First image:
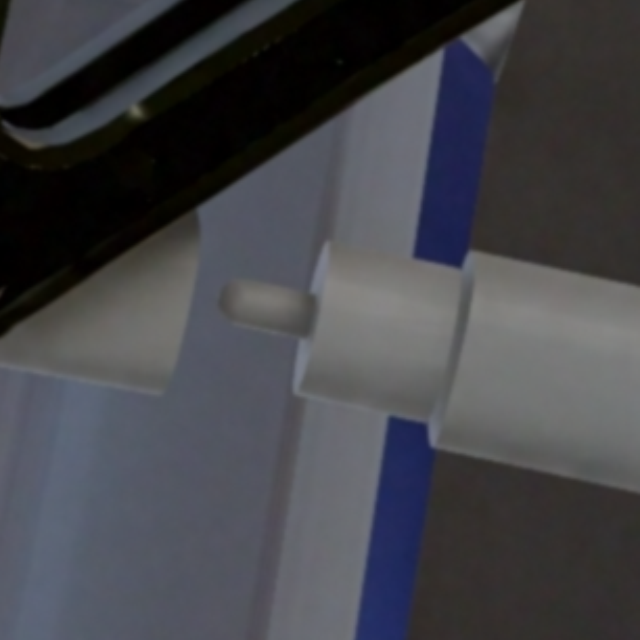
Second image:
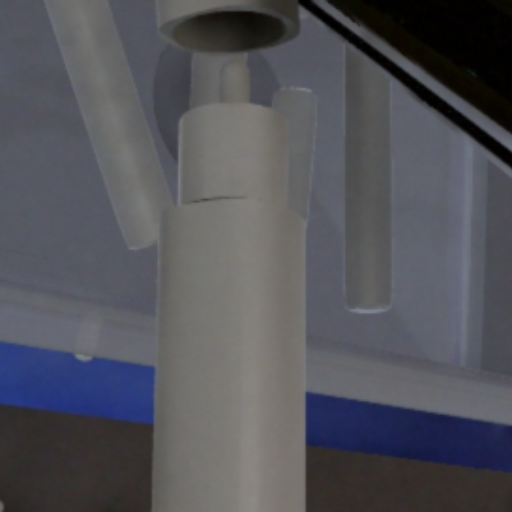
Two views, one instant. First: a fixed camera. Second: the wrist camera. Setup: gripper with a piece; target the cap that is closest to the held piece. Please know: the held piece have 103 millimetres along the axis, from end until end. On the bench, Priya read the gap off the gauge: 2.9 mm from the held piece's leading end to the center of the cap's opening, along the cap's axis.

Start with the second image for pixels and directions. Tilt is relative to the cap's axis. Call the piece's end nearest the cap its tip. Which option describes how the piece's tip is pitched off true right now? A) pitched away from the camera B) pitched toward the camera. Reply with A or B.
A

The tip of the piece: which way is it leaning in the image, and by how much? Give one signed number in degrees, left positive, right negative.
-4°

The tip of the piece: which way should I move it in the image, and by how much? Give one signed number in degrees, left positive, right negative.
4°

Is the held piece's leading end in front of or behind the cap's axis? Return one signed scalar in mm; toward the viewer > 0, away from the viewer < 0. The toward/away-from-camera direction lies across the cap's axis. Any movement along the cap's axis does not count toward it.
0.2

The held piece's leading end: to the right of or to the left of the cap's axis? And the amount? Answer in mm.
right, 0.4 mm
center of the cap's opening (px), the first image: [173, 295]
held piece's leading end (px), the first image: [218, 297]
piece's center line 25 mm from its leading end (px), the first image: [590, 378]
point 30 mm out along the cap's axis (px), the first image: [614, 375]
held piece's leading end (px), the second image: [234, 60]
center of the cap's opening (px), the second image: [229, 32]
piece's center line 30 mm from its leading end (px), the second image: [230, 371]
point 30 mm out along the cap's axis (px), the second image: [245, 343]
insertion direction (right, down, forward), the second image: [-0.05, -1.00, 0.06]
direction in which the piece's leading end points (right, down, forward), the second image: [0.01, -0.99, 0.16]
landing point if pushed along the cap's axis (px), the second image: [232, 31]
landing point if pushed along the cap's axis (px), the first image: [175, 289]

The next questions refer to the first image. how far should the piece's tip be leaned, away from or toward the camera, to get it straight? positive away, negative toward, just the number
-6°

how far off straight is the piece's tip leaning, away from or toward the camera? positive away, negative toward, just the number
+6°
